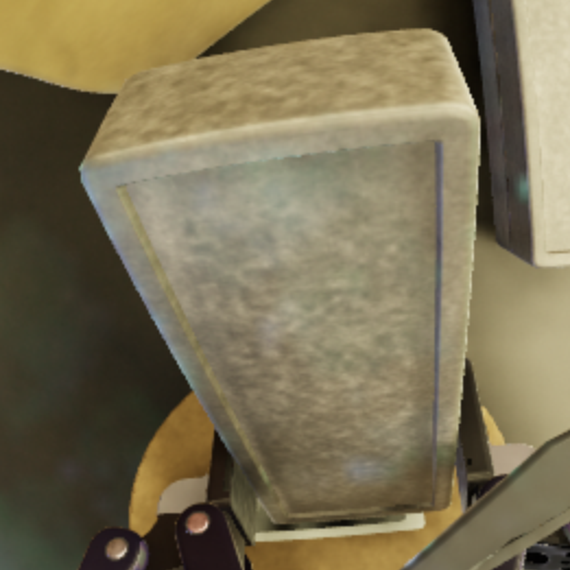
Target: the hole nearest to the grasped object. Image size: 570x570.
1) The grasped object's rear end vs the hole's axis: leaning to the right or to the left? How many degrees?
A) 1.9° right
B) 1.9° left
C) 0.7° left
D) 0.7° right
B
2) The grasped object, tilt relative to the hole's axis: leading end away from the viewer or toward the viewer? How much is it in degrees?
away, 4.4°
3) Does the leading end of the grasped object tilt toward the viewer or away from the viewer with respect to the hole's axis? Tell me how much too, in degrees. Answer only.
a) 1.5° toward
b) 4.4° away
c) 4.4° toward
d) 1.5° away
b
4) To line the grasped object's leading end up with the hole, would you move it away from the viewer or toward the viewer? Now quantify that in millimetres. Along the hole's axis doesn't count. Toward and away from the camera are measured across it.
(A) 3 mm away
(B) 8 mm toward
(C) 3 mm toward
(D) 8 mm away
A
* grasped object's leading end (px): x=358, y=477
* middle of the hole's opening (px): x=315, y=486
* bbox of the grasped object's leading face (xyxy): [275, 429, 448, 526]
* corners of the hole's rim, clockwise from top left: x=234, y=453, x=396, y=438, x=406, y=521, x=229, y=534
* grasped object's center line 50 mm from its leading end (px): x=337, y=388
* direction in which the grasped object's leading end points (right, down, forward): [0.08, 0.59, 0.81]
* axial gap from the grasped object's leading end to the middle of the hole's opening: 5 mm
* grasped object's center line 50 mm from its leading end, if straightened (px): x=341, y=373
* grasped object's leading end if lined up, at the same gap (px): x=312, y=478
